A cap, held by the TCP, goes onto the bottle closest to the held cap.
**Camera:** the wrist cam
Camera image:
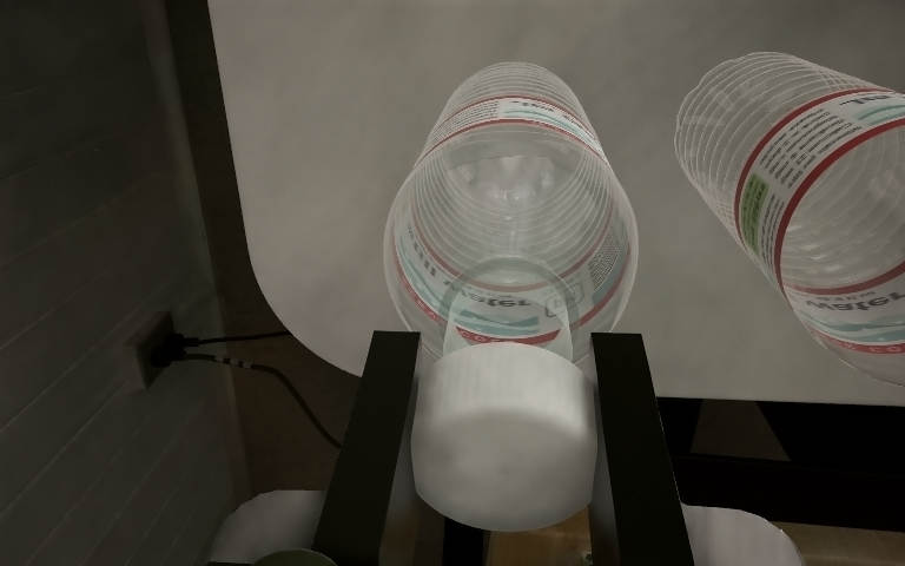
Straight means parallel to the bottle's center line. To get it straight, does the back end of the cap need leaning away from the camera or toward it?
Toward the camera
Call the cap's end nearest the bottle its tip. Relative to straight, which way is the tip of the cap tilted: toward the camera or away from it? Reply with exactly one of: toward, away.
toward
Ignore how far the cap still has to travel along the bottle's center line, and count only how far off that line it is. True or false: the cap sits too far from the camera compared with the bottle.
False
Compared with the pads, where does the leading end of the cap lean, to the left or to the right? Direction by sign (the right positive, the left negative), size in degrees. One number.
0
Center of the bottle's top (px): [508, 325]
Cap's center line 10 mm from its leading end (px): [503, 468]
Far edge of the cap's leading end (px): [502, 474]
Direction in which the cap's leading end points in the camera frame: [0.08, -0.58, 0.81]
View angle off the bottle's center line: 29°
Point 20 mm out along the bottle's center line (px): [506, 380]
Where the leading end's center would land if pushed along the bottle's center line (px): [508, 301]
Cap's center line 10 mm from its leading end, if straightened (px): [503, 458]
